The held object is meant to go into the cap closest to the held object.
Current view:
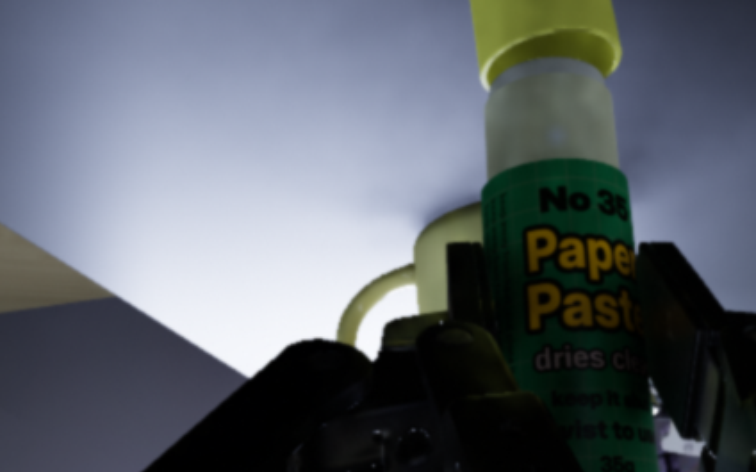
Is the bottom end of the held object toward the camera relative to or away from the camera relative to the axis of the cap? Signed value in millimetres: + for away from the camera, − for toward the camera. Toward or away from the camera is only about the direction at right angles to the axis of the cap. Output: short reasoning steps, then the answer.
Leading end at [545, 87], cap at [550, 68]
Gap along the axis ≈ 4.3 mm
Pushed straight in, it lands at [543, 70]
Its miss has a component of 0.6 px away from the camera
Scale that way ≈ 2.29 px/mm
Offset = 0.6 / 2.29 = 0.3 mm
So: 0.3
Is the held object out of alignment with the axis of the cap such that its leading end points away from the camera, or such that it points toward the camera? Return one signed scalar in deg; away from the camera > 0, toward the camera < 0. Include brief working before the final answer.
If it were straight, the held object would be seen about 62° from end-on
It's seen about 58° from end-on
Its tail end leans 62 - 58 = 4° toward the camera, so its leading end points away from the camera
So: 4
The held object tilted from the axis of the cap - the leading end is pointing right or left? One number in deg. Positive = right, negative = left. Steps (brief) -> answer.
Leading end at [545, 87]
50 mm back along its center line: [562, 309]
If it were straight, that would be at [583, 311]
The difference has a component of 20.7 px left
At about 5.17 px/mm, that's 20.7 / 5.17 = 4.0 mm
Its tail end leans asin(4.0 / 50) = 5° that way, so its leading end points right
So: 5
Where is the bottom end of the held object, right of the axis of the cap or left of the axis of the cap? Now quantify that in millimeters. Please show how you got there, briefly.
Leading end at [545, 87], cap at [550, 68]
Gap along the axis ≈ 4.3 mm
Pushed straight in, it lands at [543, 70]
Its miss has a component of 7.9 px left
Scale that way ≈ 4.71 px/mm
Offset = 7.9 / 4.71 = 1.7 mm
So: Left, 1.7 mm
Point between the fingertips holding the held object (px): [556, 288]
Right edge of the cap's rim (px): [615, 54]
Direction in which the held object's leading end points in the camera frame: [-0.01, -0.94, 0.34]
